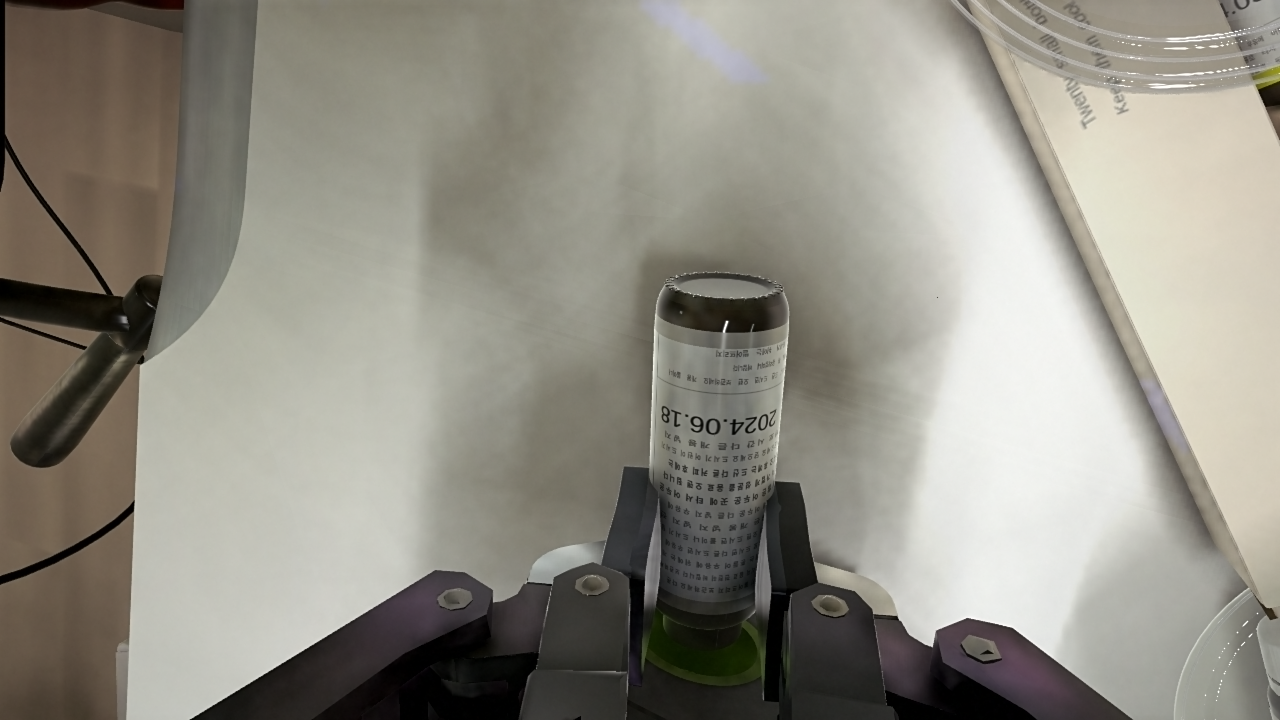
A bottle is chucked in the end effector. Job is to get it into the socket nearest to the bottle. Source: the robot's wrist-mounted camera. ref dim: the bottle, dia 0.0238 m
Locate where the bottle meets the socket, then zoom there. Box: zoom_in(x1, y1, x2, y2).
zoom_in(450, 170, 1000, 720)
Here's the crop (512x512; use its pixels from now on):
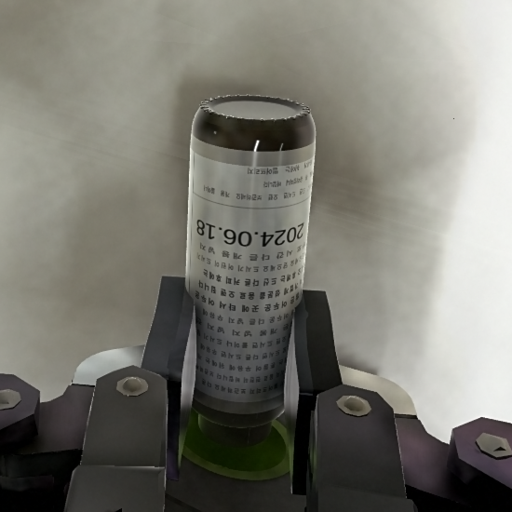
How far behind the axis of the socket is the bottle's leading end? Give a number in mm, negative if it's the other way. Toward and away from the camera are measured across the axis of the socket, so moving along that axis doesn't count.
-2
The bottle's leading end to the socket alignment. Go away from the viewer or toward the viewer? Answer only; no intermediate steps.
Away
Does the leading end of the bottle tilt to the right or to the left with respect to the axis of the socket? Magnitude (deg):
8.6° right
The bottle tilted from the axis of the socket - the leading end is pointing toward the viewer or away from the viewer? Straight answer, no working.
Away
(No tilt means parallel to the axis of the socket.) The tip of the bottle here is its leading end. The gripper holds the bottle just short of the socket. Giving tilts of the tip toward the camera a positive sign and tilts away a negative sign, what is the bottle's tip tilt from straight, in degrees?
-7.1°
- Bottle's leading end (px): (234, 423)
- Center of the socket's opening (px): (230, 435)
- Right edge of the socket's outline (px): (286, 451)
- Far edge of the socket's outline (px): (237, 407)
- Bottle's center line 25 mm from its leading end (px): (241, 323)
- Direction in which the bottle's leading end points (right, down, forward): [-0.03, 0.95, 0.32]
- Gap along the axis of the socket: 4 mm
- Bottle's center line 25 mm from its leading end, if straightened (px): (260, 320)
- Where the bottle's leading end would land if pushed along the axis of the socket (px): (230, 439)
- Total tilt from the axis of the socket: 11.1°
